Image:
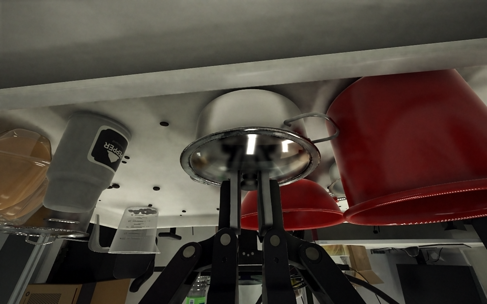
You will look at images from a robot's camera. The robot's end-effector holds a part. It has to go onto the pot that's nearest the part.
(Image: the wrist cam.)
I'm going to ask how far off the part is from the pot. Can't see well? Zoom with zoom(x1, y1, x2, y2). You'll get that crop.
zoom(60, 0, 360, 300)
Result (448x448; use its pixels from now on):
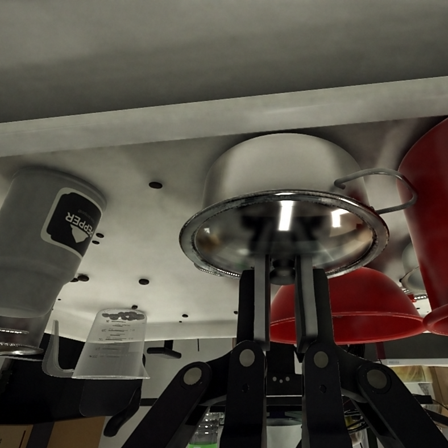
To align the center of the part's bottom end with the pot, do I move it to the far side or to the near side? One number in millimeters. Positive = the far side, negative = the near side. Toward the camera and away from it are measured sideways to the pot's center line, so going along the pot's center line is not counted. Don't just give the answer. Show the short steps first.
Leading end at [282, 247], pot at [285, 247]
Gap along the axis ≈ 4.2 mm
Pushed straight on, it lands at [282, 239]
Its miss has a component of 8.3 px to the near side
Scale that way ≈ 0.88 px/mm
Offset = 8.3 / 0.88 = 9.4 mm
Answer: 9.4
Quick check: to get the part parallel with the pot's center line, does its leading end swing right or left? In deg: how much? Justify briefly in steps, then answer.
Leading end at [282, 247]
10 mm back along its center line: [283, 266]
If it were straight, that would be at [283, 266]
The difference has a component of 0.0 px left
At about 2.15 px/mm, that's 0.0 / 2.15 = 0.0 mm
Its tail end leans asin(0.0 / 10) = 0° that way
Answer: 0 deg
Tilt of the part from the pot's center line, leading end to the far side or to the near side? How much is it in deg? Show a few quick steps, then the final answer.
If it were straight, the part would be seen about 64° from end-on
It's seen about 65° from end-on
Its tail end leans 65 - 64 = 1° to the far side, so its leading end points to the near side
Answer: Near side, 1 deg
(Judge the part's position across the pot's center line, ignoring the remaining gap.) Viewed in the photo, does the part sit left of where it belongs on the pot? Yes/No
Yes
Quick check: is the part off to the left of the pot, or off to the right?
It's off to the left.
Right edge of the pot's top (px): [382, 244]
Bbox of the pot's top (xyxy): [186, 189, 385, 279]
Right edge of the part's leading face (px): [371, 244]
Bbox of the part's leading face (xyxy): [192, 195, 374, 276]
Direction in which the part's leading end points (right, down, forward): [-0.01, -0.87, 0.49]
